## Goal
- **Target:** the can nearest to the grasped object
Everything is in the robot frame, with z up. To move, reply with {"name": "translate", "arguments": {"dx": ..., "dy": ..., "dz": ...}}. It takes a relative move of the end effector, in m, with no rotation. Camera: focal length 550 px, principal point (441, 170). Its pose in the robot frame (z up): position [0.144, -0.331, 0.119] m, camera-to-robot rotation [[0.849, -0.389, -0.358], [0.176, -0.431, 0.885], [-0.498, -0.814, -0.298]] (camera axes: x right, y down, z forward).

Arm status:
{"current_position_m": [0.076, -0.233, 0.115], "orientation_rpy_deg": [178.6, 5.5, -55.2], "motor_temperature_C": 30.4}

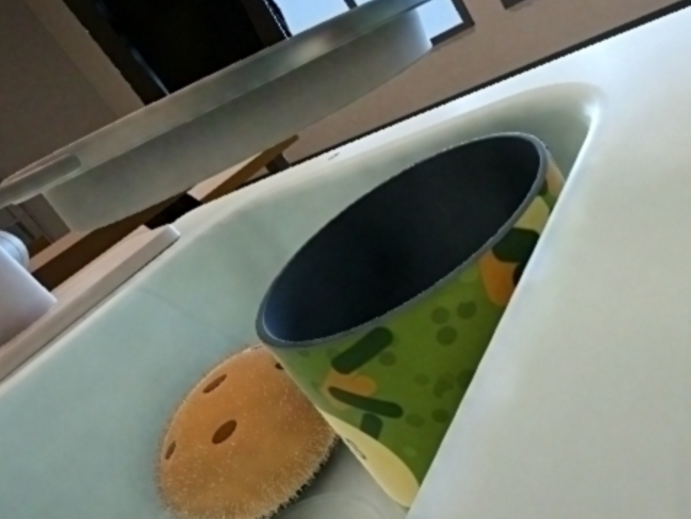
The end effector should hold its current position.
{"name": "translate", "arguments": {"dx": 0.000, "dy": 0.000, "dz": 0.000}}
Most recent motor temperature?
30.4 C
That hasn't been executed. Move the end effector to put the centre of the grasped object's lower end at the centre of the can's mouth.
{"name": "translate", "arguments": {"dx": 0.003, "dy": 0.013, "dz": -0.029}}
